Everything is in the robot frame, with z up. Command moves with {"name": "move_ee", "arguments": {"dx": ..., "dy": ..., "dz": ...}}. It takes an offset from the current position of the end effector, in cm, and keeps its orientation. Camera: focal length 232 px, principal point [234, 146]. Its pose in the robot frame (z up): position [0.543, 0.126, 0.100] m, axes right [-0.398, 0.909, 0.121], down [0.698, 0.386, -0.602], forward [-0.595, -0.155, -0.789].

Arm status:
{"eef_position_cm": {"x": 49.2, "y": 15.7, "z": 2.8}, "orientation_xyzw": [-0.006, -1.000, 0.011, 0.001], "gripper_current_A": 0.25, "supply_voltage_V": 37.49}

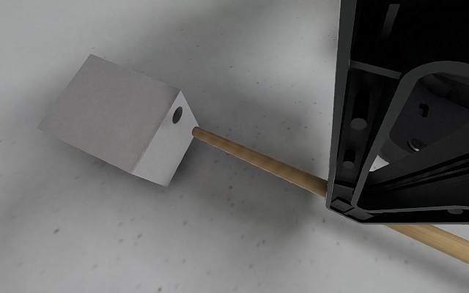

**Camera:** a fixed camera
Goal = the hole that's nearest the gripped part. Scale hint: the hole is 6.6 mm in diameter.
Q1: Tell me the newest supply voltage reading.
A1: 37.49 V

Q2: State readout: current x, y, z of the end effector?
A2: {"x": 49.2, "y": 15.7, "z": 2.8}

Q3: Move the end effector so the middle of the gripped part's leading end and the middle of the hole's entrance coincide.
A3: {"name": "move_ee", "arguments": {"dx": 0.0, "dy": -0.6, "dz": 0.5}}

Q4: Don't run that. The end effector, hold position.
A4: {"name": "move_ee", "arguments": {"dx": 0.0, "dy": 0.0, "dz": 0.0}}
